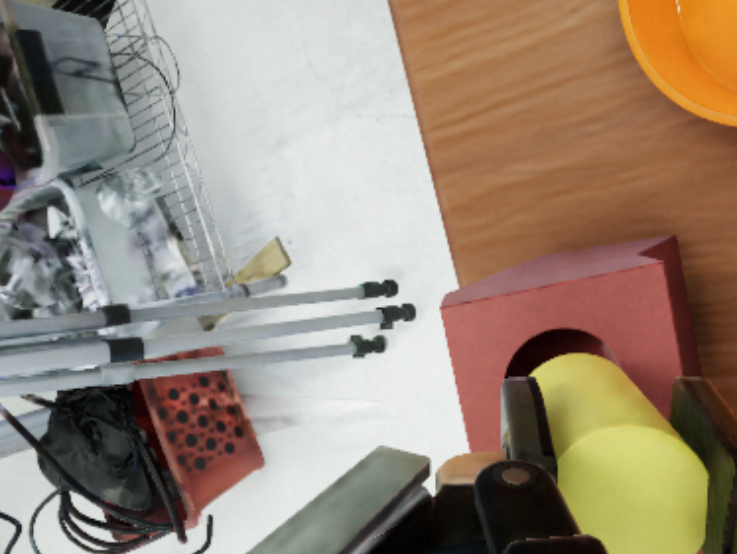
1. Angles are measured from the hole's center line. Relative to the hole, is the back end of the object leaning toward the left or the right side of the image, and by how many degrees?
Toward the right side, 2 degrees
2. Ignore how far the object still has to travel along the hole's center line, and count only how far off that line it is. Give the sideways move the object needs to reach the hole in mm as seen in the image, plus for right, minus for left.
-1 mm
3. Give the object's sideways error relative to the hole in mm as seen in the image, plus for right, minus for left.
+1 mm
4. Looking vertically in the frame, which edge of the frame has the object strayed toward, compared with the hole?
The bottom edge
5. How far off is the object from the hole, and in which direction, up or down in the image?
3 mm down
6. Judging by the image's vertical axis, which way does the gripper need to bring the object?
Up
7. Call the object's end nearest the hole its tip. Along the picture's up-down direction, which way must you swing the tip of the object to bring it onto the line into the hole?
Downward
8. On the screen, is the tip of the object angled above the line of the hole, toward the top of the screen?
Yes
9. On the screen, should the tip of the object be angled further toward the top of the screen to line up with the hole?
No
